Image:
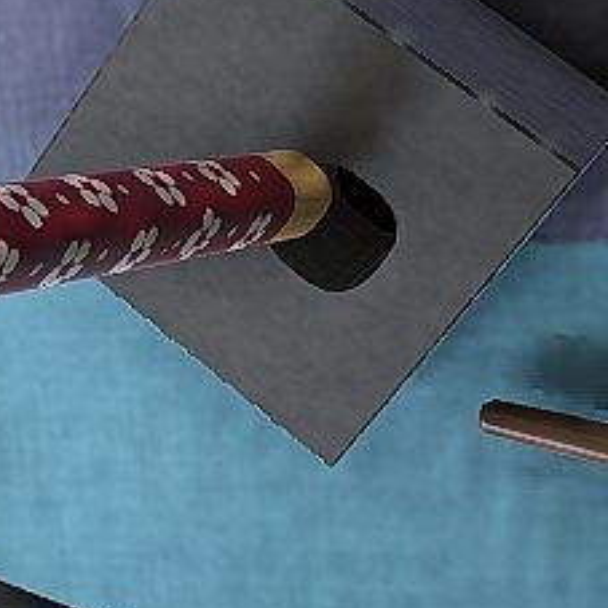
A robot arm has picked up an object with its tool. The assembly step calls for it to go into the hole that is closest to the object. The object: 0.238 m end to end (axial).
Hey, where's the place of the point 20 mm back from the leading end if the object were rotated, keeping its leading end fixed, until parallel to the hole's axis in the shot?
[227, 240]
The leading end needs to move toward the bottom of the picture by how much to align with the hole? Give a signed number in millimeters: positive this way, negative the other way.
3.8
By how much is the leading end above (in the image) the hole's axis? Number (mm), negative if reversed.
3.8
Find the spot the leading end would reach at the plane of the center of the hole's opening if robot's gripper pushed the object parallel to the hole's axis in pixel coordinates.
[304, 186]
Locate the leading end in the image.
[295, 193]
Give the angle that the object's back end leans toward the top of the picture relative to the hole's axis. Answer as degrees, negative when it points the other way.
7
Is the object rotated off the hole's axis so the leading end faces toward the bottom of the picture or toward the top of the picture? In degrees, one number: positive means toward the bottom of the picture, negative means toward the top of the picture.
7
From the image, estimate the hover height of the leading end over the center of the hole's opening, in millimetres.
3.2
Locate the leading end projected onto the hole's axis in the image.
[321, 235]
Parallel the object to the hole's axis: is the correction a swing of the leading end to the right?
No
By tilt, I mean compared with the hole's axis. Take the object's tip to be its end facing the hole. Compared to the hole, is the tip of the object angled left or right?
Right.
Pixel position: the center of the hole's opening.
[330, 228]
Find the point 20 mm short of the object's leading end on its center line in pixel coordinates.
[198, 208]
